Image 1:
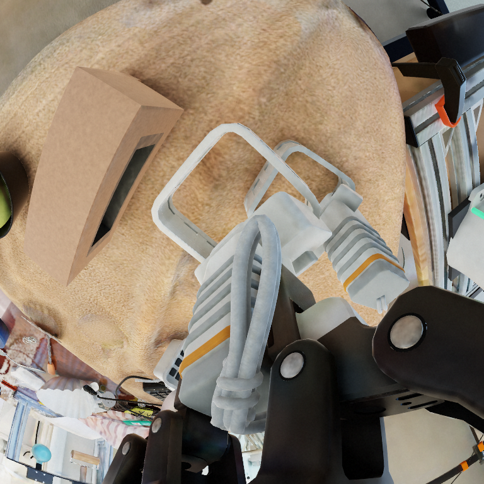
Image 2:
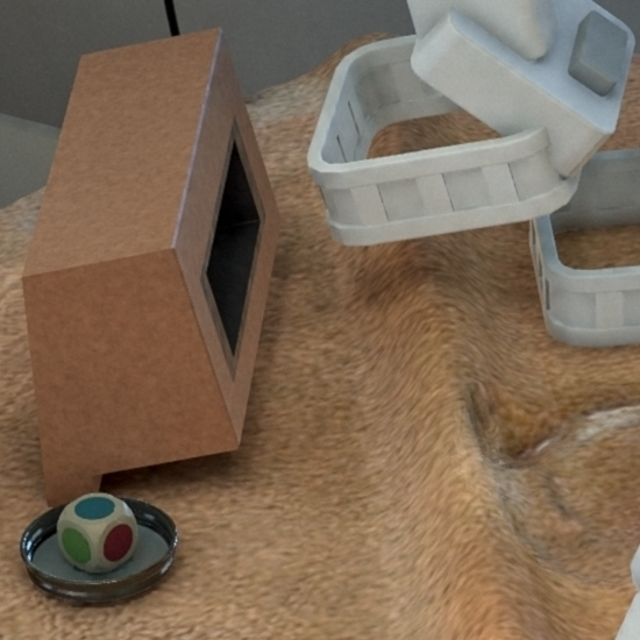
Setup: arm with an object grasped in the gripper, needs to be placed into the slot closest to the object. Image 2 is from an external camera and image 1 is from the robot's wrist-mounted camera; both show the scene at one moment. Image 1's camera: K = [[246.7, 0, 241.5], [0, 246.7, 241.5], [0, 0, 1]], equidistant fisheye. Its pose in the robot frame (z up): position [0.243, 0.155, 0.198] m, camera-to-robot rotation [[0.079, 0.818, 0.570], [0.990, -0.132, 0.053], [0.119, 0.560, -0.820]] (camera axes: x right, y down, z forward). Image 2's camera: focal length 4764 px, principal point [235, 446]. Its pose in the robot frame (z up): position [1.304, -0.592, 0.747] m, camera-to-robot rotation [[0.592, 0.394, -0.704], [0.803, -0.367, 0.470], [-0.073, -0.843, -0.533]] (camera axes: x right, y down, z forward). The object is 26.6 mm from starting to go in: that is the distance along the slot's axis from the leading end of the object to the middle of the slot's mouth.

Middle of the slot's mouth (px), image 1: [119, 196]
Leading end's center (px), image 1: [186, 163]
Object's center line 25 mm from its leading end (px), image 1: [218, 191]
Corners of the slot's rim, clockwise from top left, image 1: [136, 149], [155, 143], [110, 229], [91, 247]
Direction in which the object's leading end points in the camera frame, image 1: [-0.73, -0.62, -0.27]
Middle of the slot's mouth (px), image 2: [234, 246]
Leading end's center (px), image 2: [333, 148]
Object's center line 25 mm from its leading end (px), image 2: [412, 135]
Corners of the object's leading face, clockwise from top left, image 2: [337, 58], [361, 133], [328, 240], [302, 164]
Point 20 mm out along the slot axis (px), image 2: [299, 234]
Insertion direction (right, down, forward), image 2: [-0.96, 0.17, 0.23]
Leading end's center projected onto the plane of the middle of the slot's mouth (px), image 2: [248, 164]
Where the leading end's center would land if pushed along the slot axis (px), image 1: [150, 138]
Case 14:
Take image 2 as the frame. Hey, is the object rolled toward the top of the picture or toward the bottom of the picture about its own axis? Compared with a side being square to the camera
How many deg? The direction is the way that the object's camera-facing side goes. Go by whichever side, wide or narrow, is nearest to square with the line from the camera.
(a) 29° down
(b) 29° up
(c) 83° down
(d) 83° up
a
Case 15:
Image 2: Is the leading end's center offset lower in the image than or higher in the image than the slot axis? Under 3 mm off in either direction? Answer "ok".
Higher
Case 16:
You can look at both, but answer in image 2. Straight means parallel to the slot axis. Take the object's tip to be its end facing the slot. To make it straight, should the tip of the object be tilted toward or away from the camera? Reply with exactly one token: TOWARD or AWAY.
TOWARD
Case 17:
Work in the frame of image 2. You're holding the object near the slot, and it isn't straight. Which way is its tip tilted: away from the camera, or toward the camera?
away
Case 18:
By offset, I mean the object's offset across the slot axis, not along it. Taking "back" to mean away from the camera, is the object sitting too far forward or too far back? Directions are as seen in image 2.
too far back
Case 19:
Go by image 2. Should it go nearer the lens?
Yes
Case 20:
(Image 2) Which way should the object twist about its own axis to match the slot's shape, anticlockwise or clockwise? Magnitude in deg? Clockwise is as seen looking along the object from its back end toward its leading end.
1° clockwise
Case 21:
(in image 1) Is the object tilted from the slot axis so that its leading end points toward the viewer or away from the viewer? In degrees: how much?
1° toward
